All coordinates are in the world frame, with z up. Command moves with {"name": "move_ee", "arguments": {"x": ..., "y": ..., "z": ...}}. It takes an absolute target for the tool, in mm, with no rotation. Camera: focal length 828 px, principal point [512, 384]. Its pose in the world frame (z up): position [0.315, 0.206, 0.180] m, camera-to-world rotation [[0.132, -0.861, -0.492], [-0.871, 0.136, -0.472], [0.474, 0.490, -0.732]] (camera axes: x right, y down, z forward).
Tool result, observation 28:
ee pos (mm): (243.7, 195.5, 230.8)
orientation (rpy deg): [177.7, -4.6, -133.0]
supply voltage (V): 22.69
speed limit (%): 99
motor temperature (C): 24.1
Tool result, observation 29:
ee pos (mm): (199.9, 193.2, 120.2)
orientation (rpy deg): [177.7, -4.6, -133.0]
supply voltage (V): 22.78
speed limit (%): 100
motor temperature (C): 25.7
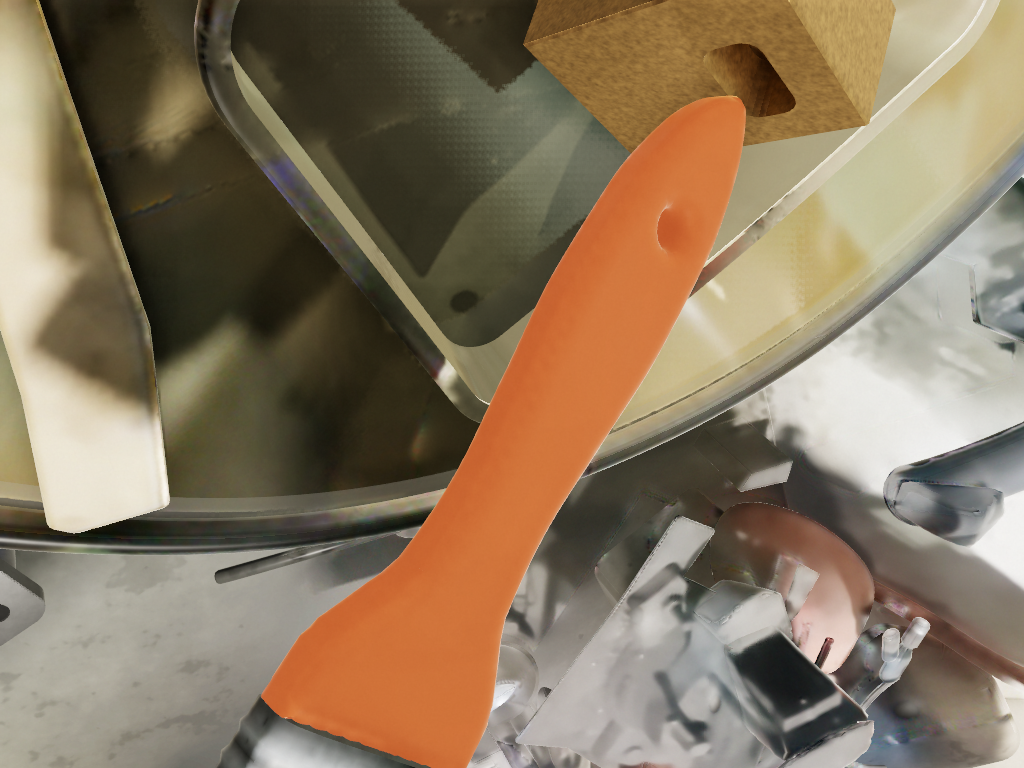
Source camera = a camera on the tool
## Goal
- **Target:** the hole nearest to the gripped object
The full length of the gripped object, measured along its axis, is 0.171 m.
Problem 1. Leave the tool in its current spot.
{"name": "move_ee", "arguments": {"x": 199.9, "y": 193.2, "z": 120.2}}

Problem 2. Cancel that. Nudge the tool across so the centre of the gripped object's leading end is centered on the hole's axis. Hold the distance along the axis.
{"name": "move_ee", "arguments": {"x": 201.5, "y": 192.6, "z": 123.3}}
